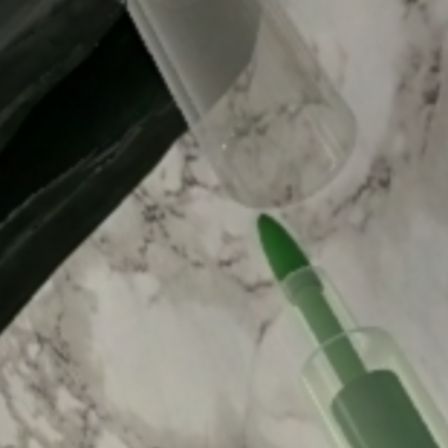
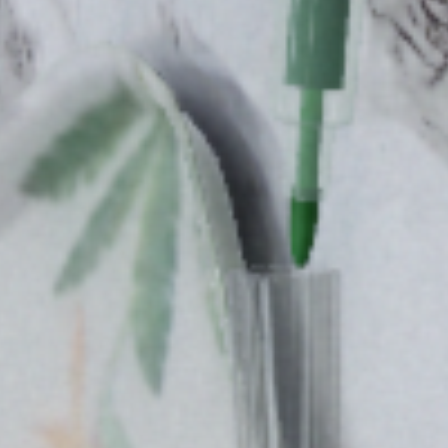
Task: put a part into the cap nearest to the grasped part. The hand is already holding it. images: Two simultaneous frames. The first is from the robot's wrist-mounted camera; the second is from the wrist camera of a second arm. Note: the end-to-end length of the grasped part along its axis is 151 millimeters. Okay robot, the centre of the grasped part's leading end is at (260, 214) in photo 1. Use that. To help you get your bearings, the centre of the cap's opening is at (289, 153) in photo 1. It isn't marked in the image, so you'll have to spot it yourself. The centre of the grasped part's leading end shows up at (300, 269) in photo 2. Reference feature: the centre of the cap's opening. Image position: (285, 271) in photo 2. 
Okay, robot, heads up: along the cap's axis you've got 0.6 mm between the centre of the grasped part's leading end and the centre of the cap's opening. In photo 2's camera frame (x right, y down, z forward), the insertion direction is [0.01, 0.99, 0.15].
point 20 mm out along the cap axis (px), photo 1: (418, 368)
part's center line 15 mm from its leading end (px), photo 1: (357, 381)
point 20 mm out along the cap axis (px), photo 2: (281, 50)
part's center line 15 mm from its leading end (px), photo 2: (312, 98)
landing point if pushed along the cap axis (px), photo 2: (300, 276)
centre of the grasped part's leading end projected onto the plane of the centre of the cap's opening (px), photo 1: (257, 208)

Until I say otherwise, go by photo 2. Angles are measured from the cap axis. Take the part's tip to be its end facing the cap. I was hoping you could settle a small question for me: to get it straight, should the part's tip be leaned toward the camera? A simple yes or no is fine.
Yes

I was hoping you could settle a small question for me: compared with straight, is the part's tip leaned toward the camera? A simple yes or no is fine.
No

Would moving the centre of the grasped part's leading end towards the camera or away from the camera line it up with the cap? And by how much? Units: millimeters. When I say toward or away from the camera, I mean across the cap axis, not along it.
away, 4.9 mm

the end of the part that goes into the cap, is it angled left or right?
left

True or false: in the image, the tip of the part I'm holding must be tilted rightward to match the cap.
True

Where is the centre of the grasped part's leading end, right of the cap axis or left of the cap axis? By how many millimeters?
right, 1.4 mm

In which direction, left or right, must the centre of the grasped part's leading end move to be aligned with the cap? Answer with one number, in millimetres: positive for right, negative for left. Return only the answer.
-1.4
